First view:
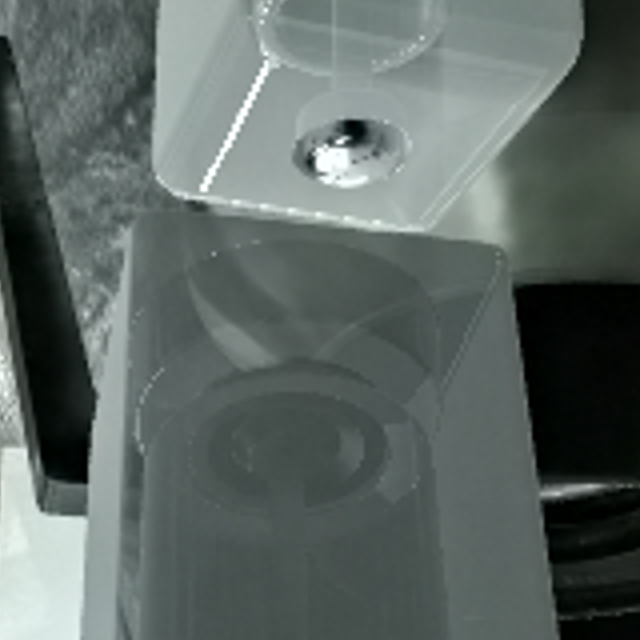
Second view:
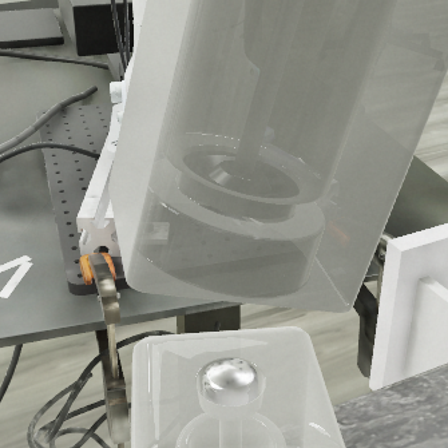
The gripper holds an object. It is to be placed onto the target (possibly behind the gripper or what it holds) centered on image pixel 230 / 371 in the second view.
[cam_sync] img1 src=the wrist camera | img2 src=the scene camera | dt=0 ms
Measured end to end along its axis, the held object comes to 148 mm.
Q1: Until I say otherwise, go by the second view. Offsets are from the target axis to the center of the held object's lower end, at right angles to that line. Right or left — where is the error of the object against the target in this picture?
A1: Left
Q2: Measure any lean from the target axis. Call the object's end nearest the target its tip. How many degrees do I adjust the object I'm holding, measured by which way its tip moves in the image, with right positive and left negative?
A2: 15°
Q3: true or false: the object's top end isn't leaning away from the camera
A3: false
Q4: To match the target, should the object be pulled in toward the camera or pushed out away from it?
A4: Pulled in
